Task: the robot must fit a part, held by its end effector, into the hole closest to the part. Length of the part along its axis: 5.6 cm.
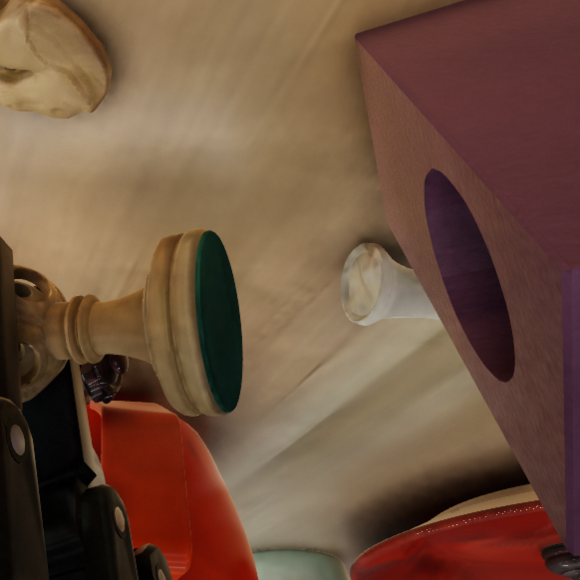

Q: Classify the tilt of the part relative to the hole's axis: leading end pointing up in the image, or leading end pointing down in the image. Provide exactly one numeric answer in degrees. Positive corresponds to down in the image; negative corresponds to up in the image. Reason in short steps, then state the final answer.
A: Leading end at x=224, y=317
30 mm back along its center line: x=68, y=328
If it were straight, that would be at x=63, y=346
The difference has a component of 17.8 px up in the image
At about 5.44 px/mm, that's 17.8 / 5.44 = 3.3 mm
Its rear end leans asin(3.3 / 30) = 6° that way, so its leading end points down in the image
Final answer: 6

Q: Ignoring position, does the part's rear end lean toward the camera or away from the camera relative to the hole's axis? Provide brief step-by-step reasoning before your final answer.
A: Leading end at x=224, y=317
30 mm back along its center line: x=68, y=328
If it were straight, that would be at x=63, y=346
The difference has a component of 6.5 px away from the camera
At about 1.94 px/mm, that's 6.5 / 1.94 = 3.4 mm
Its rear end leans asin(3.4 / 30) = 7° that way, so its leading end points toward the camera
Final answer: Away

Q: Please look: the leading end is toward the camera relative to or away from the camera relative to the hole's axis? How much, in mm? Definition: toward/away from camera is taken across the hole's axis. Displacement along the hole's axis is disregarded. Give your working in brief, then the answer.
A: Leading end at x=224, y=317, hole at x=463, y=271
Gap along the axis ≈ 38.4 mm
Pushed straight in, it lands at x=478, y=272
Its miss has a component of 13.8 px toward the camera
Scale that way ≈ 1.7 px/mm
Offset = 13.8 / 1.7 = 8.1 mm
Final answer: 8.1 mm toward
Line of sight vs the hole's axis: 77 degrees
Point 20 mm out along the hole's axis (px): x=334, y=294
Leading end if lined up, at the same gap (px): x=228, y=313
